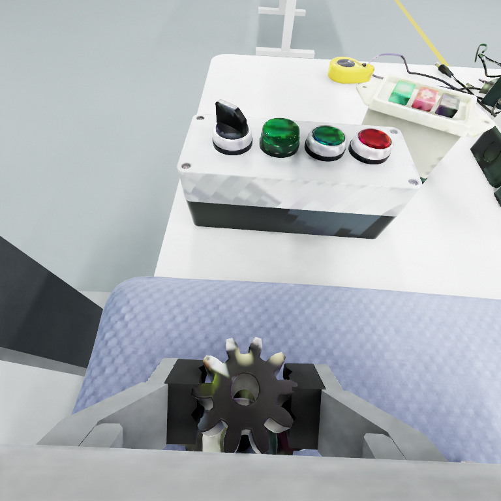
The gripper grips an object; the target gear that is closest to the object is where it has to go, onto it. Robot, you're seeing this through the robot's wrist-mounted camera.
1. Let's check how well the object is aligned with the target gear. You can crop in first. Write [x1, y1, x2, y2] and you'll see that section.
[120, 231, 390, 501]
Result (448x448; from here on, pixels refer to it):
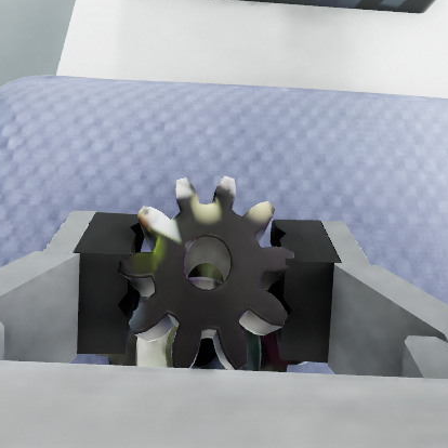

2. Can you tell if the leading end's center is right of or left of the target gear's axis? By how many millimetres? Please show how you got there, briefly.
Leading end at [205, 284], target gear at [198, 350]
Gap along the axis ≈ 8.3 mm
Pushed straight on, it lands at [204, 284]
Its miss has a component of 5.1 px right
Scale that way ≈ 4.45 px/mm
Offset = 5.1 / 4.45 = 1.1 mm
Answer: right, 1.1 mm

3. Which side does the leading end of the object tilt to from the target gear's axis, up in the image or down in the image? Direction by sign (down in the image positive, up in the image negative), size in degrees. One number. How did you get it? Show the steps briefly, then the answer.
Leading end at [205, 284]
20 mm back along its center line: [206, 266]
If it were straight, that would be at [206, 282]
The difference has a component of 15.5 px up in the image
At about 6.54 px/mm, that's 15.5 / 6.54 = 2.4 mm
Its back end leans asin(2.4 / 20) = 7° that way, so its leading end points down in the image
Answer: 7

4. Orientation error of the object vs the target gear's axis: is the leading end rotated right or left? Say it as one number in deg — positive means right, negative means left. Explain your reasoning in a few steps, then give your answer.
Leading end at [205, 284]
20 mm back along its center line: [206, 266]
If it were straight, that would be at [206, 282]
The difference has a component of 0.1 px right
At about 5.66 px/mm, that's 0.1 / 5.66 = 0.0 mm
Its back end leans asin(0.0 / 20) = 0° that way
Answer: 0

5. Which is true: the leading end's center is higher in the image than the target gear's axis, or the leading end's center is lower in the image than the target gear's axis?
higher

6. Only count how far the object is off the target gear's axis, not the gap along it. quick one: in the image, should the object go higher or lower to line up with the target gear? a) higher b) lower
b
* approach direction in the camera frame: [-0.03, 0.53, 0.85]
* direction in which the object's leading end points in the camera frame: [-0.03, 0.62, 0.78]
